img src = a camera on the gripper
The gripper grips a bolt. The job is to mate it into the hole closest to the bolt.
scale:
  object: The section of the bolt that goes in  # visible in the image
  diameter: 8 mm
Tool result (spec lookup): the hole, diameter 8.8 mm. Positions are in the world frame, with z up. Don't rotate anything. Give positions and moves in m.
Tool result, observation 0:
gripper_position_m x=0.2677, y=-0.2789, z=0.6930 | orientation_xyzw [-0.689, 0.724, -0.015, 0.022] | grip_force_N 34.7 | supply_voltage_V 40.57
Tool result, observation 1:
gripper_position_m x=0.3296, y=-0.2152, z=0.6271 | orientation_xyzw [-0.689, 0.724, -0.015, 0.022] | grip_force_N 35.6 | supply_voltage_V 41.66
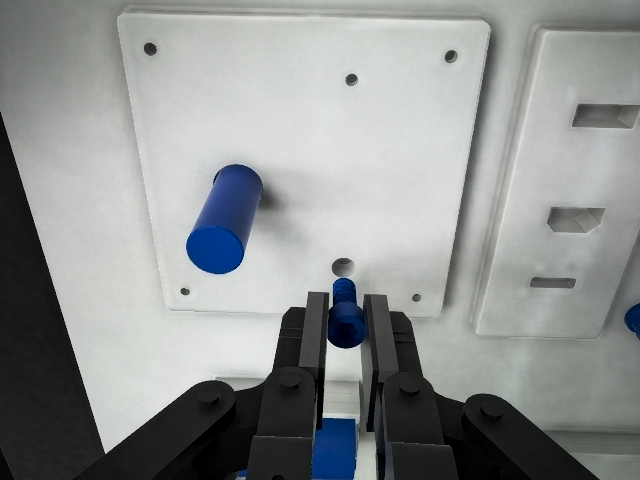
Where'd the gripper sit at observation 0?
x=0.2677, y=-0.2789, z=0.6930
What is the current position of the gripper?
x=0.3296, y=-0.2152, z=0.6271
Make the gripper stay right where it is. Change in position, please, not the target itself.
x=0.0000, y=0.0000, z=0.0000
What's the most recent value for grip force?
35.6 N
